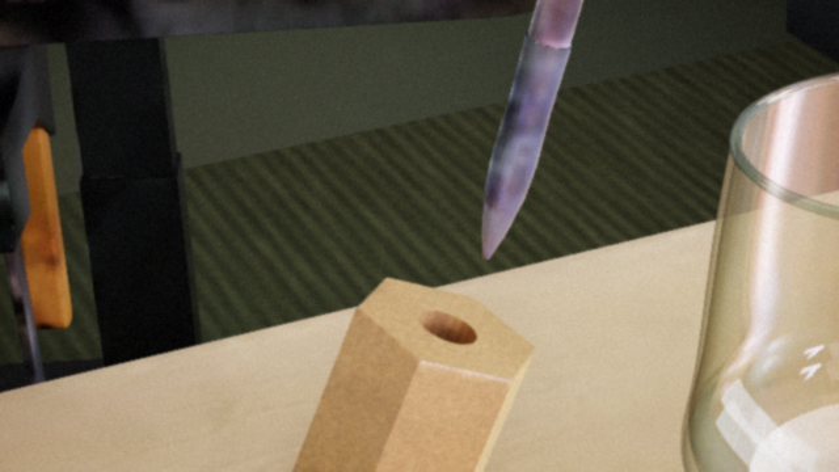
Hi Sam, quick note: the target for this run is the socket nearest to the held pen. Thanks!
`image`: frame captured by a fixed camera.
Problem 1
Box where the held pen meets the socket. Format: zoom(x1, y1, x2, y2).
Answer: zoom(370, 80, 650, 360)
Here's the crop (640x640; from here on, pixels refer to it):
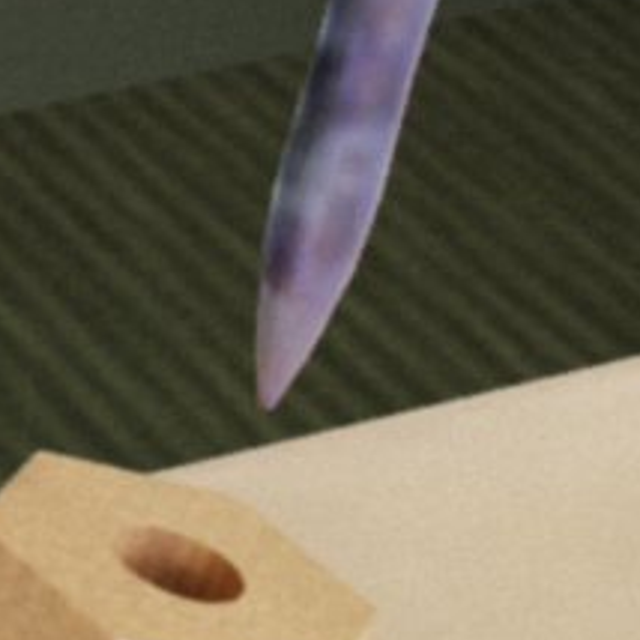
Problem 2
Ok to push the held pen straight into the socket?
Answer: Not yet. Tilt the held pen's tail end 6 degrees to the right, pivoting on its leading end. Shift the held pen 1.9 mm to the left and 6.2 mm toward the viewer. Then push it straight in.
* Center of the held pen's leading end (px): [265, 405]
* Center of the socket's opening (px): [178, 564]
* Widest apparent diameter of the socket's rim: 143 px
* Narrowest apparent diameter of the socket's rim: 59 px
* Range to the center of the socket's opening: 49.0 cm
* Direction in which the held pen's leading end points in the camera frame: [-0.25, 0.90, 0.37]
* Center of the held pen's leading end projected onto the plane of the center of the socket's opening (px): [207, 547]
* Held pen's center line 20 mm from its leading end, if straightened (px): [341, 221]
